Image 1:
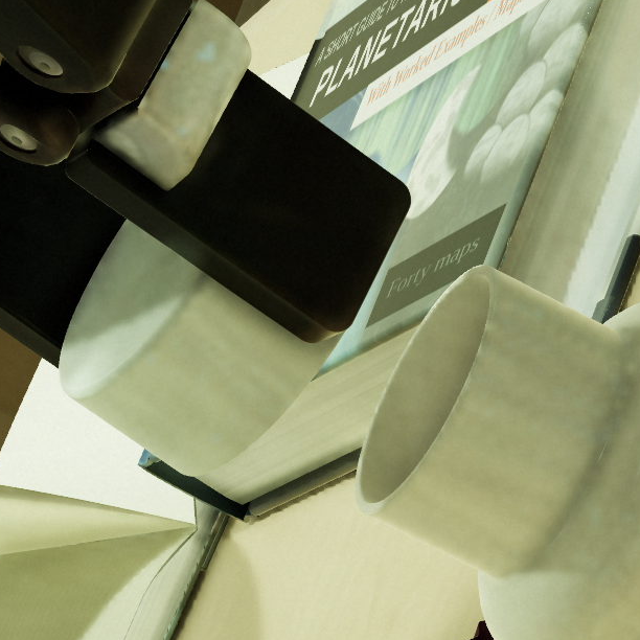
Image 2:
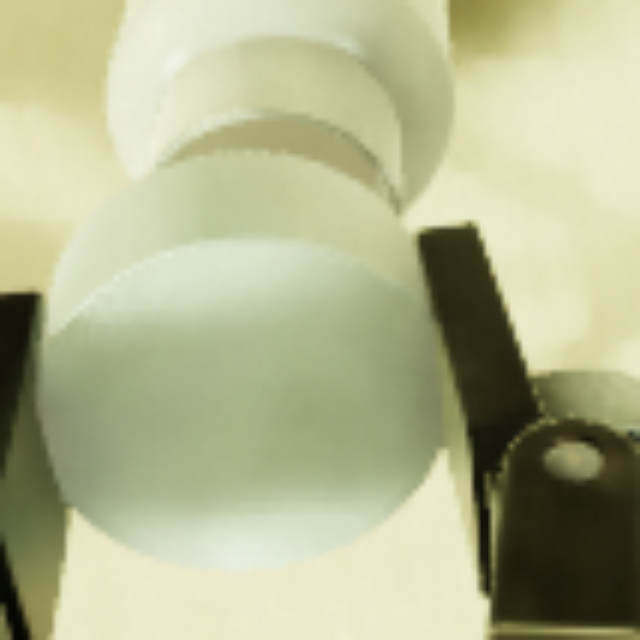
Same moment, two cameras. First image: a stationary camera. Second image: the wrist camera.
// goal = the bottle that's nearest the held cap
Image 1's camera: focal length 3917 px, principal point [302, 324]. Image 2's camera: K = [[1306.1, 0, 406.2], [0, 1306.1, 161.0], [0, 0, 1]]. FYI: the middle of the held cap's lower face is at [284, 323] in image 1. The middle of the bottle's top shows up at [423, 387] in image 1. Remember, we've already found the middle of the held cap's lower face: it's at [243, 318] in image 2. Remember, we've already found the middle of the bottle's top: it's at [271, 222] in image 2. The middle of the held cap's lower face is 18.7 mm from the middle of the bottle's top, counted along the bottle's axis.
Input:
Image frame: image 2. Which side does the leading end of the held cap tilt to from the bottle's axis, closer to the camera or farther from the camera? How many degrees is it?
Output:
7° farther
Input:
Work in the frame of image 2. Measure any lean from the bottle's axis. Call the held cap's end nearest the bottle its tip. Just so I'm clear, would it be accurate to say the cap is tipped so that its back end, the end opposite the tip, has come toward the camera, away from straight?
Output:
Yes
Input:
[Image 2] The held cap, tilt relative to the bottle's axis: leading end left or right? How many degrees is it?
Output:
5° left
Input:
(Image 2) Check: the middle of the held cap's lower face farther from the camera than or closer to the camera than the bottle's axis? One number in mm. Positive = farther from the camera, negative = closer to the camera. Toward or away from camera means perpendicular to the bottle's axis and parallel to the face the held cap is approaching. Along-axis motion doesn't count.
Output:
0.3
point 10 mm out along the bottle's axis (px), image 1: [352, 351]
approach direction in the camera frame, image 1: [0.87, 0.44, 0.23]
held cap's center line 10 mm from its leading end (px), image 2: [246, 370]
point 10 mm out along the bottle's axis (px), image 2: [266, 271]
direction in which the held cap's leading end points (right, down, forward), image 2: [-0.14, -0.47, 0.87]
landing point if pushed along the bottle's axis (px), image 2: [254, 222]
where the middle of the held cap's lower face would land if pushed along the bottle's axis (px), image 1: [416, 390]
